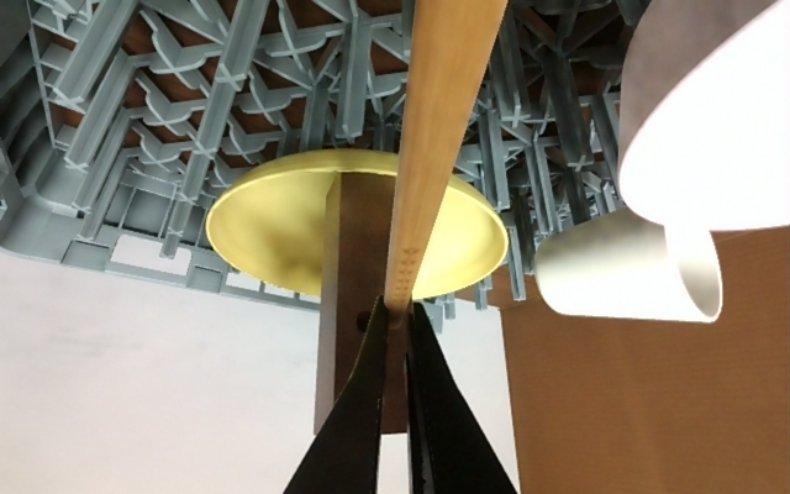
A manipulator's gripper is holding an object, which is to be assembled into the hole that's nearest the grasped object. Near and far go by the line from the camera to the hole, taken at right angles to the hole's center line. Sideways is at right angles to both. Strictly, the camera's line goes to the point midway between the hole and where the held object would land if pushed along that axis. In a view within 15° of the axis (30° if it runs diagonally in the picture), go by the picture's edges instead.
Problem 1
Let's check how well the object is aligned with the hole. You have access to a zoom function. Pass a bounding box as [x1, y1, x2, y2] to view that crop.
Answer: [310, 270, 440, 400]
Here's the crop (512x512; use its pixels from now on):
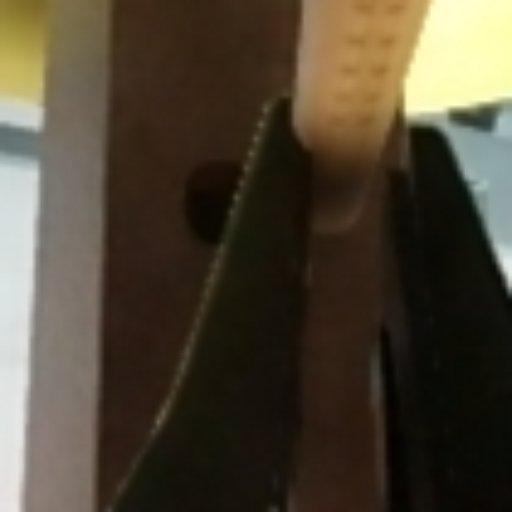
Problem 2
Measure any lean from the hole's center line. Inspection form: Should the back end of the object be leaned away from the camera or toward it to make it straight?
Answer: The back end should be leaned 18° away from the camera.
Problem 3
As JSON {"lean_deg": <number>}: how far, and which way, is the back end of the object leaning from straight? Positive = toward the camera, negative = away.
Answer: {"lean_deg": 18}
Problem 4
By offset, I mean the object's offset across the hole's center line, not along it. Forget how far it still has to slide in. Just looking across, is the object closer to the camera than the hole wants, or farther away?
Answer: farther away
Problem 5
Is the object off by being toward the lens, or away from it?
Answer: Away from the lens, 1.4 mm.
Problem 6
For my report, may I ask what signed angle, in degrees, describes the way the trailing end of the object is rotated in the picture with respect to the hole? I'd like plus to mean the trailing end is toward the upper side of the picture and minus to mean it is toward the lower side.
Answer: +11°
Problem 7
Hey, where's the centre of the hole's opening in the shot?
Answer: (224,202)
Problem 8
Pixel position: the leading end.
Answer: (323,199)
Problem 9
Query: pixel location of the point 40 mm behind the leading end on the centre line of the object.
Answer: (351,70)
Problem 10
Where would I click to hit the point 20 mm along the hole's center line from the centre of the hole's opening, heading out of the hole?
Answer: (296,156)
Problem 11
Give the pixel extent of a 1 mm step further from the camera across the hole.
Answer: 8.7
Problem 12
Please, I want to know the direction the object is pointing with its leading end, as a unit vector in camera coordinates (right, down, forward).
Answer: [-0.06, 0.42, 0.91]
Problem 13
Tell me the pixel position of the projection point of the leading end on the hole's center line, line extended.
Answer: (286,162)
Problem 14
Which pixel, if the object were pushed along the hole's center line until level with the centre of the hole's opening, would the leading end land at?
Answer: (257,236)
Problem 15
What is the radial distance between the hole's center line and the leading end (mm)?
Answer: 5.0 mm
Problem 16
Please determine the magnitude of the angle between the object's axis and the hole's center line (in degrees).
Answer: 21 degrees
